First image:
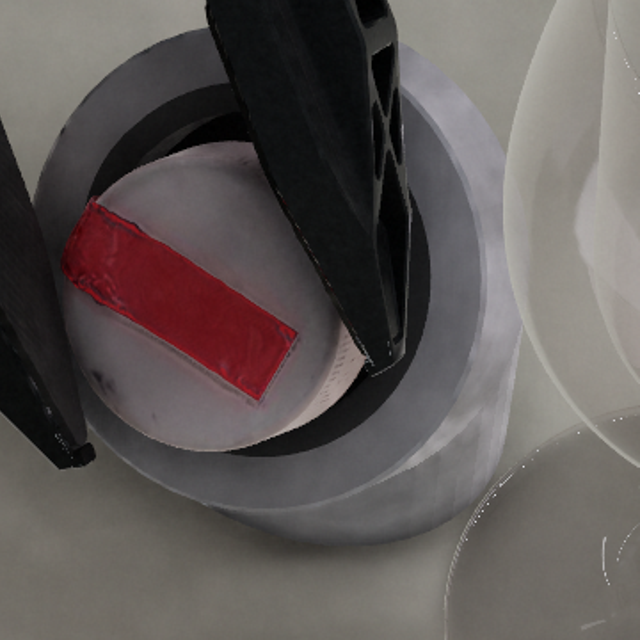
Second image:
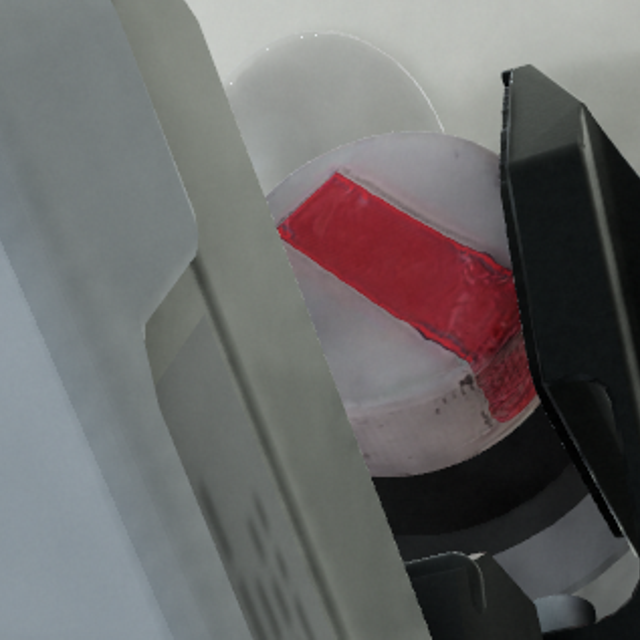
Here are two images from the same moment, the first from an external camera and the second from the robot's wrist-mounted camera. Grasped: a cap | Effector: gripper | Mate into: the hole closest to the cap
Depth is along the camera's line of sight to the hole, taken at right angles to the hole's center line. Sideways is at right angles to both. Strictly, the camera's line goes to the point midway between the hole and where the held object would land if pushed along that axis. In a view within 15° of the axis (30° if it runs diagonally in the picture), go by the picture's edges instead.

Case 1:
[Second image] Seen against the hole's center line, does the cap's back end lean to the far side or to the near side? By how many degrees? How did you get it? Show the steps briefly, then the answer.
If it were straight, the cap would be seen about 36° from end-on
It's seen about 37° from end-on
Its back end leans 37 - 36 = 1° to the far side, so its leading end points to the near side
Final answer: 1° to the far side
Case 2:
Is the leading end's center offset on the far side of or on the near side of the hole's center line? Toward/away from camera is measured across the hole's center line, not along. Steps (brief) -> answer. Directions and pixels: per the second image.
The second image: leading end at (411, 328), hole at (433, 373)
The first image: leading end at (237, 289), hole at (250, 269)
Let g be the gap along the axis, d the offset away from the second image's camera, and s the offset to the right in the second image
s ≈ 0.1 mm
In the second image it looks 6.0 mm out along the axis: 0.56 g + 0.83 d = 6.0
In the first image it looks 2.0 mm across the axis (down is positive): 0.95 d + 0.3 s = 2.0
Solving: g = 7.6 mm, d = 2.1 mm
Final answer: Far side
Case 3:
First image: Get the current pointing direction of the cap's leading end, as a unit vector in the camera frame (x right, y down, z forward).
[0.41, -0.10, 0.91]
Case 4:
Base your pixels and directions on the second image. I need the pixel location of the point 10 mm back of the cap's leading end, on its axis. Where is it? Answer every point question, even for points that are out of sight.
(386, 280)
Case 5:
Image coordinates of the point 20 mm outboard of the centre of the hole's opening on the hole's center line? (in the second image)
(386, 283)
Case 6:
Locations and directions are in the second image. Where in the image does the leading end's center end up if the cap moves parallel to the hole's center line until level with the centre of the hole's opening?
(428, 361)
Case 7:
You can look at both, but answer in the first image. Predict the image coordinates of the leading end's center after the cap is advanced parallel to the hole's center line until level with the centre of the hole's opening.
(258, 282)
